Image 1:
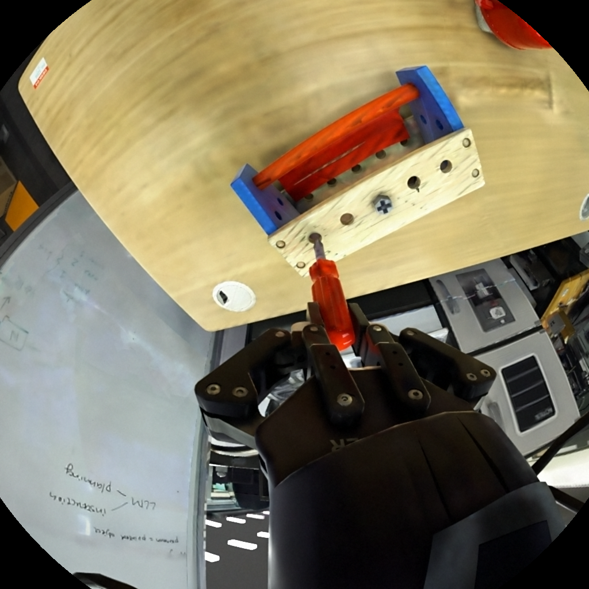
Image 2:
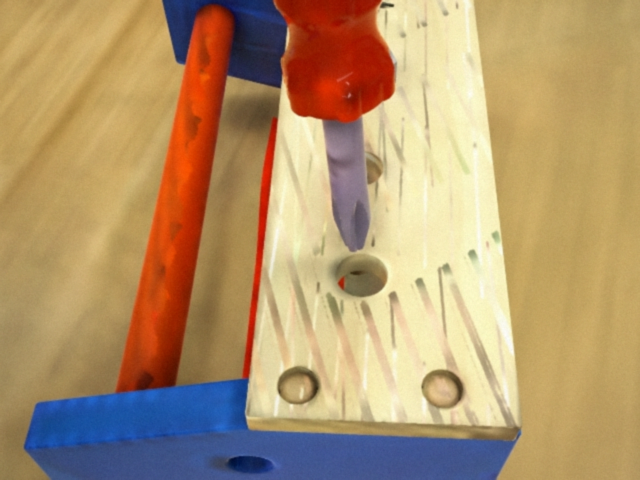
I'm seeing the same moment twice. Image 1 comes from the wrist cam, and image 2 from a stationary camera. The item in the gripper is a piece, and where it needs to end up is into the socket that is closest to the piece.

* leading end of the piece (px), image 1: (317, 240)
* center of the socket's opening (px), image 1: (315, 238)
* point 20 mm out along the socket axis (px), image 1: (316, 249)
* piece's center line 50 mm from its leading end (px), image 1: (322, 267)
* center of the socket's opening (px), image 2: (361, 274)
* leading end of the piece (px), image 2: (355, 246)
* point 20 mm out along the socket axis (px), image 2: (364, 233)
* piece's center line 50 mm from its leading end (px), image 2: (340, 106)
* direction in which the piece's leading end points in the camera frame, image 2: [0.10, 0.65, 0.75]
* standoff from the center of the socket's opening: 9 mm
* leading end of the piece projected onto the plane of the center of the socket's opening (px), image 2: (354, 265)
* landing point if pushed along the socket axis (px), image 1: (316, 235)

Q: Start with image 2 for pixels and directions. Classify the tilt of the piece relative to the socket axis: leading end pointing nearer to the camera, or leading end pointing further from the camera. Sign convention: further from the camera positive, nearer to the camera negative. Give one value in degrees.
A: -4.8

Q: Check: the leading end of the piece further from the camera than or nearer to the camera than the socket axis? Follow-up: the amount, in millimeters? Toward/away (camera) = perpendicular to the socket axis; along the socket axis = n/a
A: further, 3 mm

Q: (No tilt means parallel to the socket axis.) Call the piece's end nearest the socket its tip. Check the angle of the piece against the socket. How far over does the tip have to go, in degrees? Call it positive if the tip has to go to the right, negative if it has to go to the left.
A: -5.5°

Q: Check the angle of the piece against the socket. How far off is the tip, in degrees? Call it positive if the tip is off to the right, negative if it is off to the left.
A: +5.5°
